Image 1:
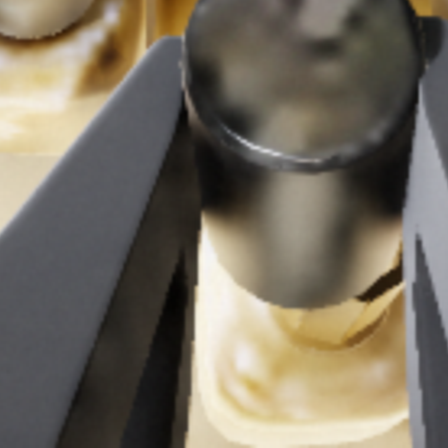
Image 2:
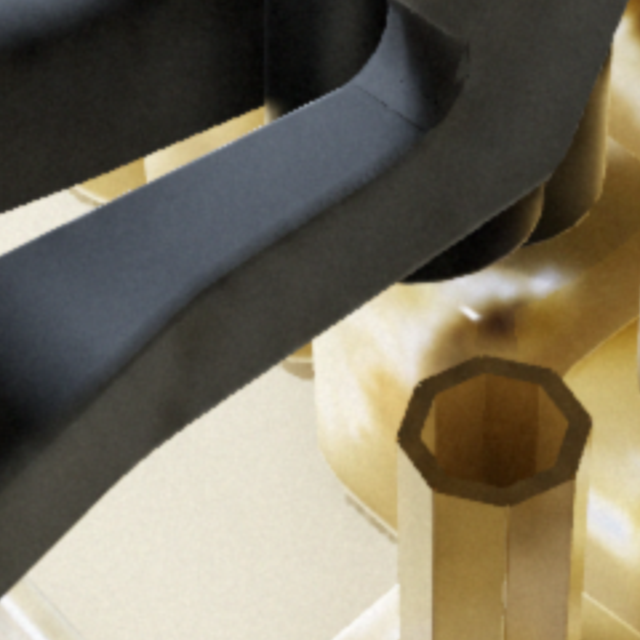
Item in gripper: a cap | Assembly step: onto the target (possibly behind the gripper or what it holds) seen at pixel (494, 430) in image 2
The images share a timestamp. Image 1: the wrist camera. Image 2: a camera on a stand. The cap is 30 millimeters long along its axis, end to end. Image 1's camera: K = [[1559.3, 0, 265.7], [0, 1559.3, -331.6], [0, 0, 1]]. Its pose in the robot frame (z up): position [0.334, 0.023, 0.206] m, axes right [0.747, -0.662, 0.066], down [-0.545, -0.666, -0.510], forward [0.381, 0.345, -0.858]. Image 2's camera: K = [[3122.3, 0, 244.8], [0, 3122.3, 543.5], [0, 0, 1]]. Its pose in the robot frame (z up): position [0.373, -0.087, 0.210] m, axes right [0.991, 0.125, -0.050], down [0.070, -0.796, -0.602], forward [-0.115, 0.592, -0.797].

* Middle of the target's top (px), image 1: (356, 231)
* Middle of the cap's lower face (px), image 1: (304, 210)
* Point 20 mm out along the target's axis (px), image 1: (386, 179)
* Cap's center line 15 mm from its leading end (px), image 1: (304, 135)
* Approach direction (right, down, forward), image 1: [-0.07, 0.51, 0.86]
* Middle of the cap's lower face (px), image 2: (403, 204)
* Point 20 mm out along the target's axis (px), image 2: (499, 201)
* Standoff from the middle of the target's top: 16.3 mm
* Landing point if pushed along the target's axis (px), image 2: (406, 388)
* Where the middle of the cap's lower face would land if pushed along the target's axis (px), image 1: (288, 249)
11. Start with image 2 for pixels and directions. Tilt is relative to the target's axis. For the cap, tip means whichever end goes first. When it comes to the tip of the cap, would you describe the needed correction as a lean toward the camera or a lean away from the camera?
Away
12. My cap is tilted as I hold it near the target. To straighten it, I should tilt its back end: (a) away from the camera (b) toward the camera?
b
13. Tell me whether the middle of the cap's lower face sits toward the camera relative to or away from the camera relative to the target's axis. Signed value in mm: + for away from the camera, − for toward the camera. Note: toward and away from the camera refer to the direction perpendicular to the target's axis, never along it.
3.3
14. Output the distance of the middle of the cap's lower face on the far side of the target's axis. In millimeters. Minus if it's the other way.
3.3
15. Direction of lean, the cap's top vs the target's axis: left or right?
Right
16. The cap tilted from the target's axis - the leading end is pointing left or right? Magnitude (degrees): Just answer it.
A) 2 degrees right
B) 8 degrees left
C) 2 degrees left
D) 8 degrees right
C
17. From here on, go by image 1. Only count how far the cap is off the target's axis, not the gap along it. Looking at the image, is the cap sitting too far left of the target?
Yes
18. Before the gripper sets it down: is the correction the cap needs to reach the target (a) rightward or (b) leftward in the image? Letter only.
a
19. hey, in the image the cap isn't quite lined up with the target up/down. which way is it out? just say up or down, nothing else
down
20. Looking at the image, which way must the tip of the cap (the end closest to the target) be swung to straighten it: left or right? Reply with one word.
left
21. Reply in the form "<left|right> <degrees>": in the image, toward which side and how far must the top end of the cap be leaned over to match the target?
right 5
